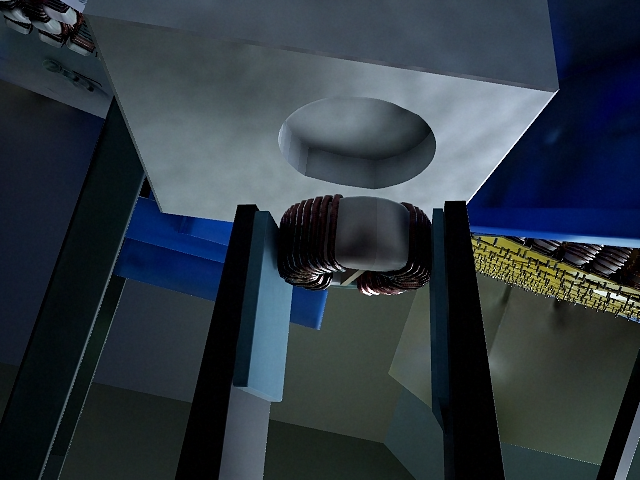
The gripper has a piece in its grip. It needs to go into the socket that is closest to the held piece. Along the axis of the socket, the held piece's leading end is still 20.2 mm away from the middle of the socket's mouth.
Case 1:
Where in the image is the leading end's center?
(355, 216)
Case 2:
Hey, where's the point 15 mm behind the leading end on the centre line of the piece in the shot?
(353, 275)
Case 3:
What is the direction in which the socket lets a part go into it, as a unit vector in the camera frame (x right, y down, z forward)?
[0.10, -0.90, 0.42]
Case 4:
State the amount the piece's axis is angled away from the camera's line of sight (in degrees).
70.2 deg
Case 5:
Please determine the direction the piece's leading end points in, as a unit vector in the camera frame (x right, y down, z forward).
[0.05, -0.96, 0.29]
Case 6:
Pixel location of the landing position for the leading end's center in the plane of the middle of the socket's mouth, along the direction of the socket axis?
(360, 148)
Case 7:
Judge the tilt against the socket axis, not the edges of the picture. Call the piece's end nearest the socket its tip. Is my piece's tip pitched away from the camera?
No.
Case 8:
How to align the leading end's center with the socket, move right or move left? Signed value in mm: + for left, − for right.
1.2
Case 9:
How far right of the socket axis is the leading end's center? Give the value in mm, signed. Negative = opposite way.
1.2
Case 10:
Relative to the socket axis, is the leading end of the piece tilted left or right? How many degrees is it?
Left, 2.4 deg
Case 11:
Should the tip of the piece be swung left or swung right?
It should be swung right.
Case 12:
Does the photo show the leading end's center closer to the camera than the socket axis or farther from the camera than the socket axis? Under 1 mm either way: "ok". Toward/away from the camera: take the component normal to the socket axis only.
ok
